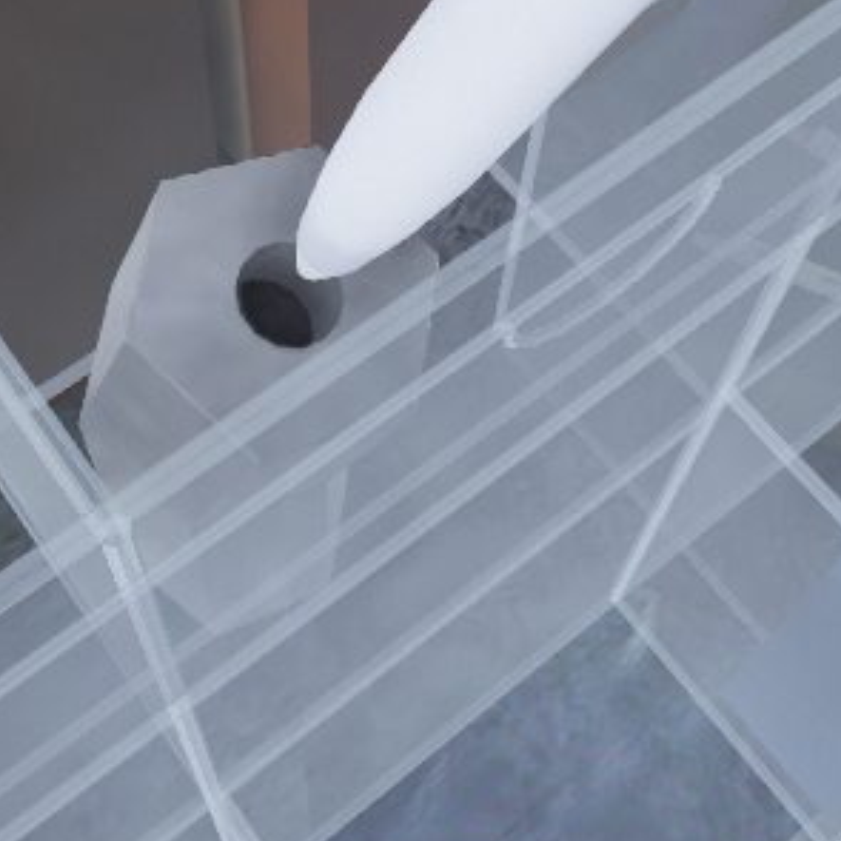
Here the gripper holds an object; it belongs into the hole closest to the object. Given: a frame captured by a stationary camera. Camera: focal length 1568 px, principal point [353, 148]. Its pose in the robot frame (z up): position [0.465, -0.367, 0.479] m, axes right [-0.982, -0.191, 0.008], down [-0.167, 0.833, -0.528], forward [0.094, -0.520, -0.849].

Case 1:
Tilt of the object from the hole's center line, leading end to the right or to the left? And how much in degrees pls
1.2° left
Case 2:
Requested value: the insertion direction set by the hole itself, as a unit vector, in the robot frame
[0.30, -0.07, -0.95]
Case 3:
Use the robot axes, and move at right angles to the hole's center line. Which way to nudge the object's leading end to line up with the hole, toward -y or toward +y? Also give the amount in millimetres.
2.6 mm +y
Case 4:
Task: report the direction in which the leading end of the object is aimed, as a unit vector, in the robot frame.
[0.31, -0.05, -0.95]
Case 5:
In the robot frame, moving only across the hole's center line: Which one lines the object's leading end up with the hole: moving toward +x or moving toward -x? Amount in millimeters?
1.0 mm +x
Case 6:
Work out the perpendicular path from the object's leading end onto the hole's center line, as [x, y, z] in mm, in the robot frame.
[1.0, 2.6, 0.1]
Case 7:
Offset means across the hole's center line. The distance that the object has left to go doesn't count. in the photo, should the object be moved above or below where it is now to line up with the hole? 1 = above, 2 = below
2
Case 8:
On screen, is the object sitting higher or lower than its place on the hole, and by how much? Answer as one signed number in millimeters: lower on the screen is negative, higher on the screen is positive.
+2.4 mm
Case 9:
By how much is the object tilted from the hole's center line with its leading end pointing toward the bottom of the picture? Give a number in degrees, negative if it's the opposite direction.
0.7
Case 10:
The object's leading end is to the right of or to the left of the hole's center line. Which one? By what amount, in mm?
1.5 mm right
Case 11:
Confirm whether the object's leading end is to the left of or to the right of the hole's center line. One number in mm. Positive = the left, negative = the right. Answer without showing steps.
-1.5
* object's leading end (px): [310, 266]
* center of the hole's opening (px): [290, 294]
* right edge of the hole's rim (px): [344, 299]
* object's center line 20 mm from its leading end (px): [381, 181]
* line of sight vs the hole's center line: 23.6°
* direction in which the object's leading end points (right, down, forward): [-0.31, 0.40, 0.86]
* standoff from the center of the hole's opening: 1.2 mm
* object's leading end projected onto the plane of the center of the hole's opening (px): [306, 271]
